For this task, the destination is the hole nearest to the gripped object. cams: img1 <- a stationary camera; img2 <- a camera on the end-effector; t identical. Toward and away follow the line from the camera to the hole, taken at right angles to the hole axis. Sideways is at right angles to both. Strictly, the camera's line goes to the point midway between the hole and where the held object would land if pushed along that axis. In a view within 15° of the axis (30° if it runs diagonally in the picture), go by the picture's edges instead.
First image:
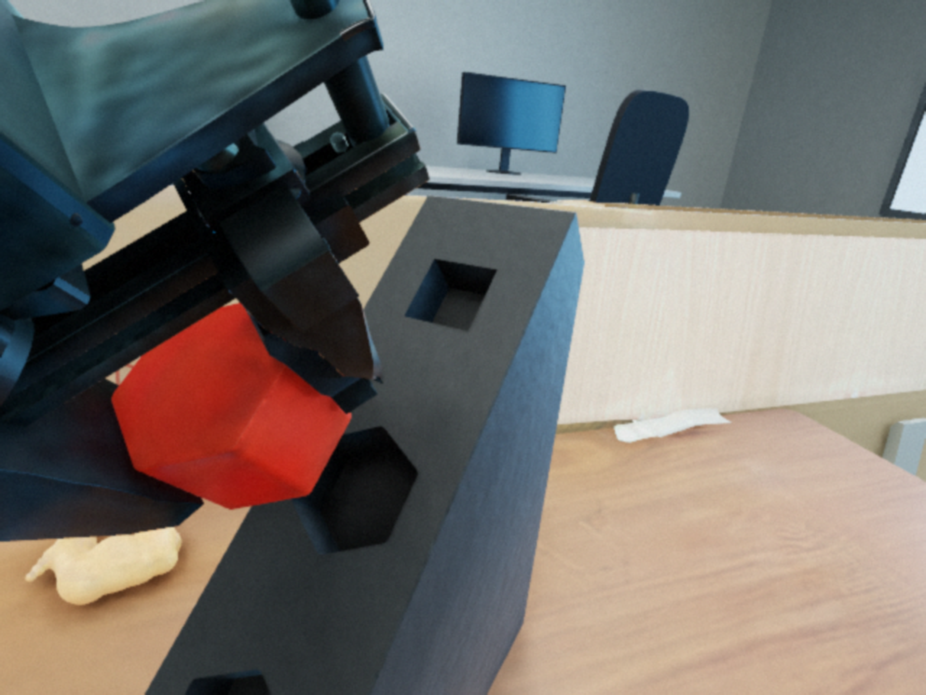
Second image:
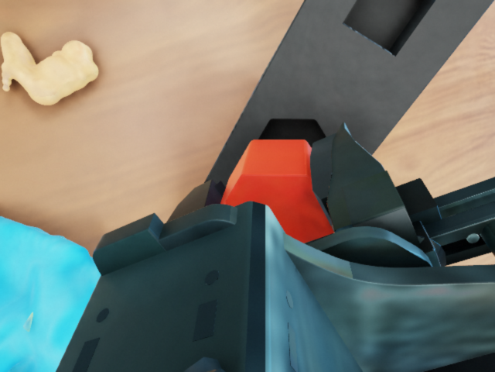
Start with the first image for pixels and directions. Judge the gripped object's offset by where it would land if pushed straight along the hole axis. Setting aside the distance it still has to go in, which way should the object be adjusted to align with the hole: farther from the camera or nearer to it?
Nearer
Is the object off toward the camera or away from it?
away
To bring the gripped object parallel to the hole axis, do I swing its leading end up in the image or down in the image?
Up
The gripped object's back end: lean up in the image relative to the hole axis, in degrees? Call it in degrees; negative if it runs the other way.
+1.7
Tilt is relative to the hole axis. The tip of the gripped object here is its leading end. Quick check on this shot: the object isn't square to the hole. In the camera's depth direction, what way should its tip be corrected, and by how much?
Toward the camera, 3.2°
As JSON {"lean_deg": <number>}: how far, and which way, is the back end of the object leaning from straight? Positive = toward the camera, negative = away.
{"lean_deg": 3.2}
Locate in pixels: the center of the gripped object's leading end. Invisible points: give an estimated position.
(275, 432)
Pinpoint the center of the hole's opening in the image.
(353, 486)
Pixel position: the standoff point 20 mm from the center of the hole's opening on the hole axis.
(313, 461)
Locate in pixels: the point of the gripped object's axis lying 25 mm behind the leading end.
(203, 381)
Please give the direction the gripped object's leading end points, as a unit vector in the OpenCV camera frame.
[0.22, 0.50, 0.84]
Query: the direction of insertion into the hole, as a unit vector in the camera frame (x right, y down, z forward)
[0.29, 0.49, 0.82]
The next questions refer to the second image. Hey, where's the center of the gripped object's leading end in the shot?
(279, 180)
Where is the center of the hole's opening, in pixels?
(292, 154)
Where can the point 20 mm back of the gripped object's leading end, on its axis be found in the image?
(277, 211)
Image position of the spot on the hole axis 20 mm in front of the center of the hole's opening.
(289, 174)
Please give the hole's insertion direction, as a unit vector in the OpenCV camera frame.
[0.17, -0.44, 0.88]
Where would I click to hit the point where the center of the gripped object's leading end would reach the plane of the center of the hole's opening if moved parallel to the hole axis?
(286, 147)
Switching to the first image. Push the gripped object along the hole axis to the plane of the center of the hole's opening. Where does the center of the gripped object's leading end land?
(344, 476)
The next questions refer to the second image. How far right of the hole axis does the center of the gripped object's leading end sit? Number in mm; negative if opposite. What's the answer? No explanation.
-3.0
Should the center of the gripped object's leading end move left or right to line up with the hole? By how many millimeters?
Right, 3.0 mm
